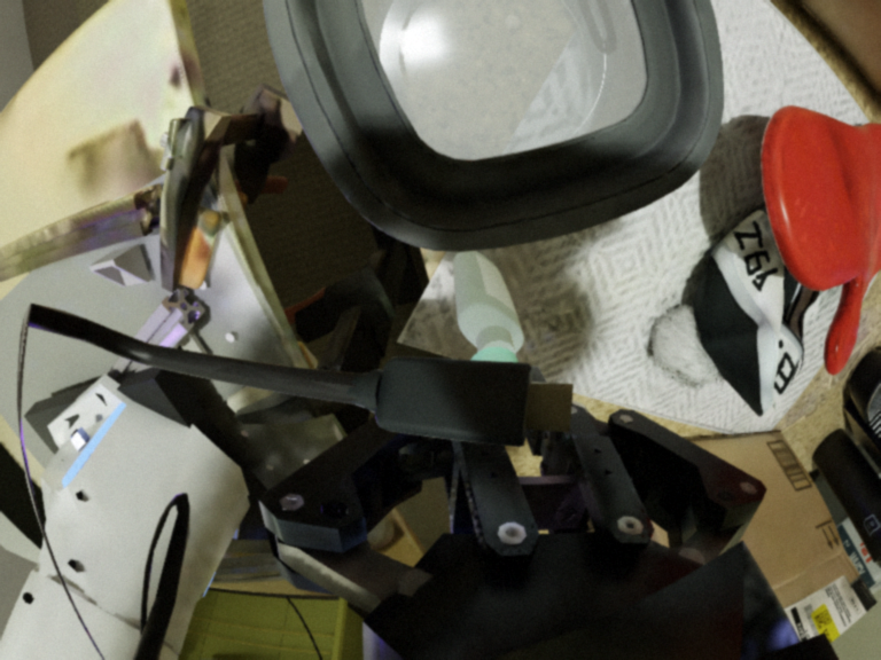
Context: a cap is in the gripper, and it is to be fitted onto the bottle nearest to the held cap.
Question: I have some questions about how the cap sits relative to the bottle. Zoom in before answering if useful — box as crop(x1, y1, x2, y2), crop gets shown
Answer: crop(440, 290, 560, 410)
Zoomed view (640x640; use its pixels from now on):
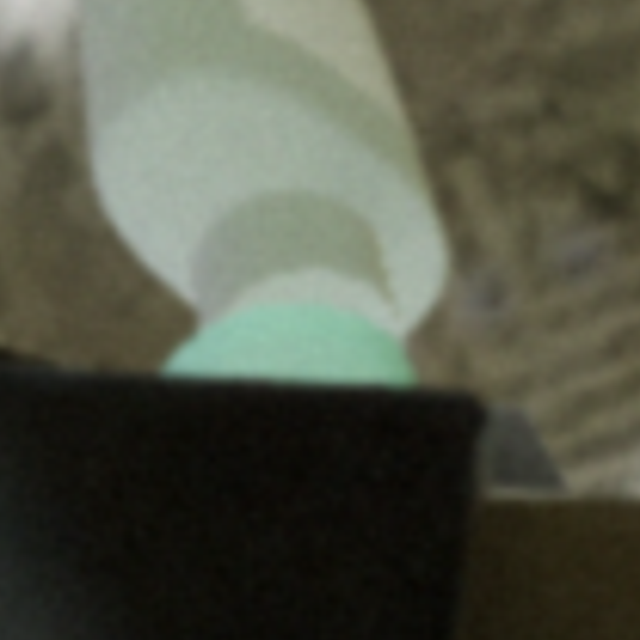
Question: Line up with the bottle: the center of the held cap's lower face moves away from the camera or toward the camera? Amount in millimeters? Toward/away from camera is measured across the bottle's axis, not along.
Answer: away, 2.2 mm
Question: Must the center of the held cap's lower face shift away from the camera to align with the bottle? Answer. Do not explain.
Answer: yes
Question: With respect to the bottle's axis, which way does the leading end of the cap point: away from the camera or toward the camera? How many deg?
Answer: toward, 3°
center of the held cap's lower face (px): (283, 407)
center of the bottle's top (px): (304, 353)
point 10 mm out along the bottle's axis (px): (319, 422)
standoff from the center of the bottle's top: 9.9 mm
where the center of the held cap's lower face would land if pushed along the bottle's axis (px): (270, 340)
